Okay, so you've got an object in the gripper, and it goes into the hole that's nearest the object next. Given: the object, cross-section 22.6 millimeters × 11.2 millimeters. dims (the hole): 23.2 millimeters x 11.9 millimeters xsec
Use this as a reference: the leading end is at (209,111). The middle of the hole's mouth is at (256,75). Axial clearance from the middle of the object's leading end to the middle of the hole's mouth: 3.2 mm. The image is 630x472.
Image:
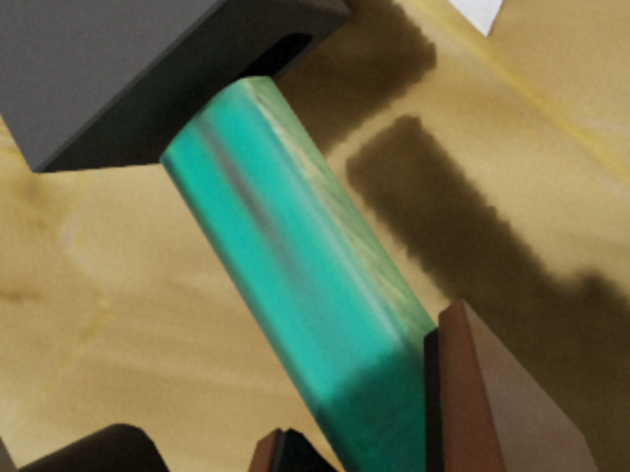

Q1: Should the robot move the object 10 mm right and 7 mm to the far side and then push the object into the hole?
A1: Not yet. Twist the object 6.9° clockwise, as seen from its tail end. Then make that move, and slide it straight in.

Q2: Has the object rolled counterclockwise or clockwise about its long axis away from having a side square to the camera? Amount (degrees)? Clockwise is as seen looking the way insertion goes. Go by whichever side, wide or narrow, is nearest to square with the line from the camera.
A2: counterclockwise, 33.1°

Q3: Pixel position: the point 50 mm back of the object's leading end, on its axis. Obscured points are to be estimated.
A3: (381,383)

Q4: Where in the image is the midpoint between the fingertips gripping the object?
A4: (416,443)

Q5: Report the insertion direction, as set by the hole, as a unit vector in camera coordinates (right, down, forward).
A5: [-0.54, -0.78, 0.32]

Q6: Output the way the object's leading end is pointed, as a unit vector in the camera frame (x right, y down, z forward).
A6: [-0.53, -0.78, 0.34]

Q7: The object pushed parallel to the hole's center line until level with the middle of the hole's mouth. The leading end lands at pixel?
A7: (199,95)

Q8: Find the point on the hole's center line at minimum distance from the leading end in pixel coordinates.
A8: (266,90)
